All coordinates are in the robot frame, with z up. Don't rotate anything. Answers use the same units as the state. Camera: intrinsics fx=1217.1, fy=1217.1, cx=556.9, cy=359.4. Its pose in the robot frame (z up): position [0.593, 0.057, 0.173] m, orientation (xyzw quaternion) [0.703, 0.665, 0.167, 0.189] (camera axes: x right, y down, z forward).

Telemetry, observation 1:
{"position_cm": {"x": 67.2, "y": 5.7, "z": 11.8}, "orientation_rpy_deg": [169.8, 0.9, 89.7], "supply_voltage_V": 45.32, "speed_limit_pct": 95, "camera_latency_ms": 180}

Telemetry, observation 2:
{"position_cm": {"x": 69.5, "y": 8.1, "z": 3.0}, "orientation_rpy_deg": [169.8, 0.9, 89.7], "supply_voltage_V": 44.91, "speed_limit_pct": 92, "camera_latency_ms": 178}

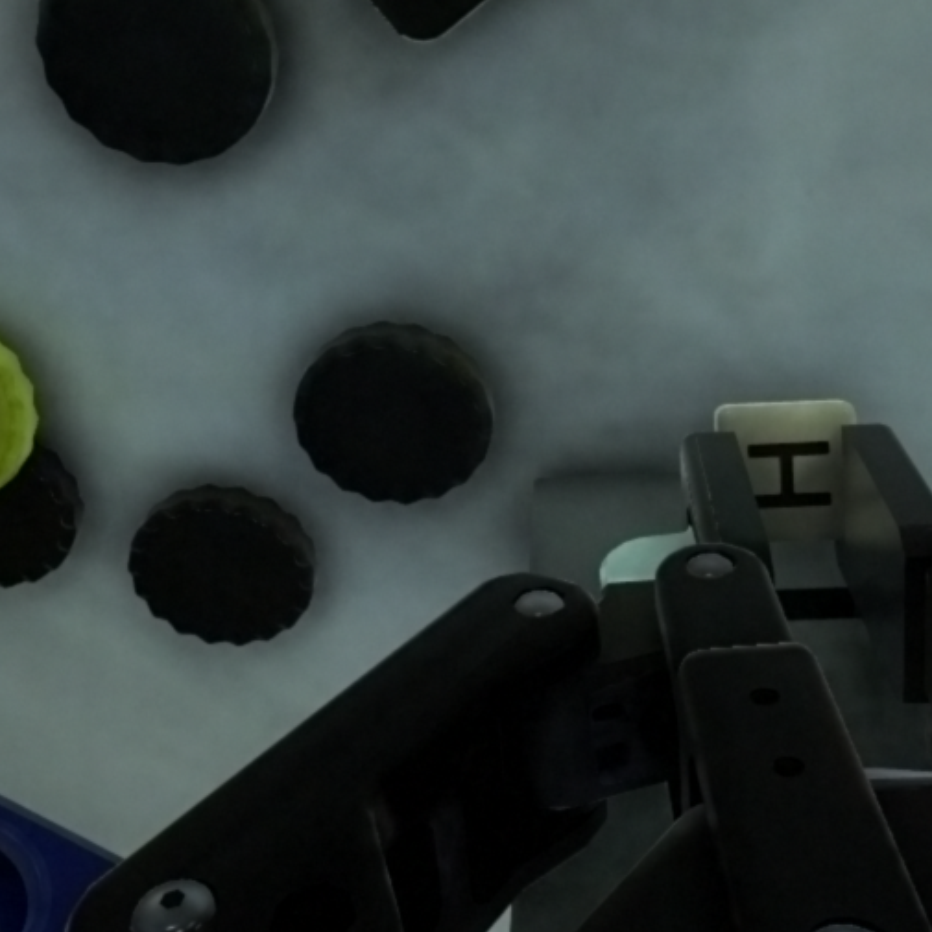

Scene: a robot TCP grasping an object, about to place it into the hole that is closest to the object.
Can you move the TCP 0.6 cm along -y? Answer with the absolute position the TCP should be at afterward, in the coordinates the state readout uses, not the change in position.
{"x": 69.5, "y": 7.5, "z": 3.0}

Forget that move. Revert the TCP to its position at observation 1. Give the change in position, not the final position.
{"x": -2.3, "y": -2.4, "z": 8.8}
